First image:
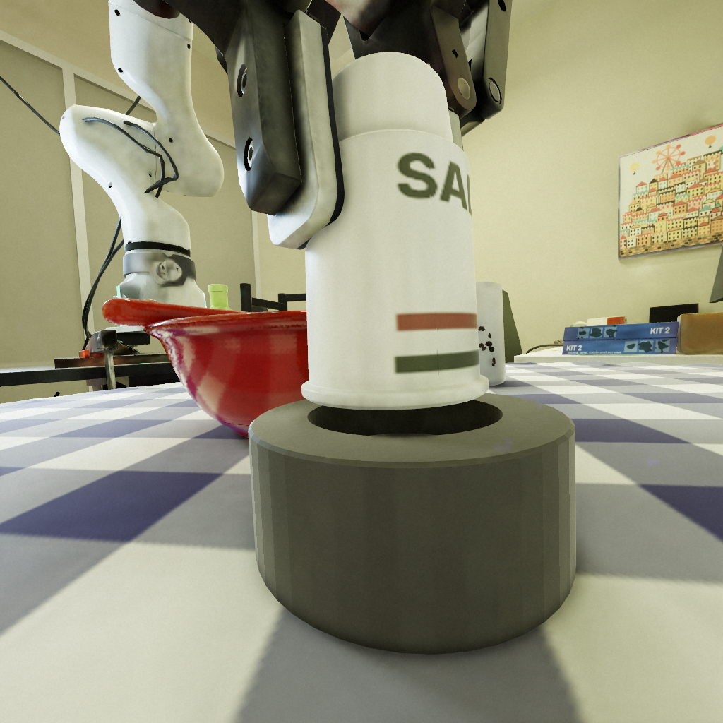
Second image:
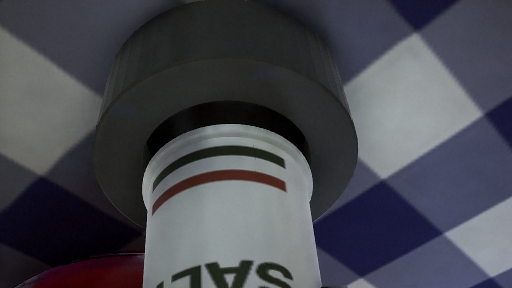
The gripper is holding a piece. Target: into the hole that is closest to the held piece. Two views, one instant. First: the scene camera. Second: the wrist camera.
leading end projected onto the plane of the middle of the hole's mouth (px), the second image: (227, 174)
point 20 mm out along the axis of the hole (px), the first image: (398, 328)
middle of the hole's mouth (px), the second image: (227, 167)
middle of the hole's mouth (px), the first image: (401, 409)
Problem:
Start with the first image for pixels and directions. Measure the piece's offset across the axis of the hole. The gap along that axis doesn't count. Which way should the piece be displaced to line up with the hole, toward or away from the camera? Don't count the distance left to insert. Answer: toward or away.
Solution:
toward
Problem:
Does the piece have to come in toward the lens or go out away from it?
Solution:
in
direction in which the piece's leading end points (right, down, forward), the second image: [-0.07, -0.66, 0.75]
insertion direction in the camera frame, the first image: [0.04, 1.00, 0.06]
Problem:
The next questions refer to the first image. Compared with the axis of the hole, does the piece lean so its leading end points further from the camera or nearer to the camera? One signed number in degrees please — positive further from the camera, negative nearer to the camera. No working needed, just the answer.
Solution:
1
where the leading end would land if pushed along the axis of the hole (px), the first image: (393, 408)
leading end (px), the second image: (228, 185)
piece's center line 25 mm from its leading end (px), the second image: (231, 261)
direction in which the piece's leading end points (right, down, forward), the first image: [0.04, 1.00, 0.07]
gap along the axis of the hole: 4 mm
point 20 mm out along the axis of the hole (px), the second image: (228, 224)
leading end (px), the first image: (392, 391)
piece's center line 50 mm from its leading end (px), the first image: (385, 187)
